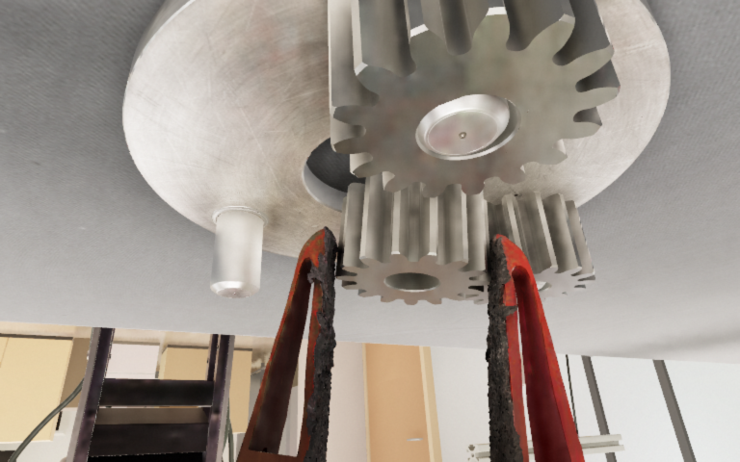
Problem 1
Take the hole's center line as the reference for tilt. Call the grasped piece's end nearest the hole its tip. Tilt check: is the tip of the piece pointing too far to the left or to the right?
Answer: right
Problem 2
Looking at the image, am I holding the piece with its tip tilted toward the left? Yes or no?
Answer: No
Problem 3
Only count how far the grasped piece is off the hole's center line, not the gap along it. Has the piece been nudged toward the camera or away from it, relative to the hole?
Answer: Away from it
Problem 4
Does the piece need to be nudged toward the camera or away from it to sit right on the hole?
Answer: Toward it
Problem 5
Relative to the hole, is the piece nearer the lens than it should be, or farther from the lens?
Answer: Farther
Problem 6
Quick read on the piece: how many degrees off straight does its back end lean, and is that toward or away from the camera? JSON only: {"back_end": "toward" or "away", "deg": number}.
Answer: {"back_end": "toward", "deg": 1.5}
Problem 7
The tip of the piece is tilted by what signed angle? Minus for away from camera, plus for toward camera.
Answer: -1.5°
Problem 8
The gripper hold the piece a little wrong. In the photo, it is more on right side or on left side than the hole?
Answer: Right side
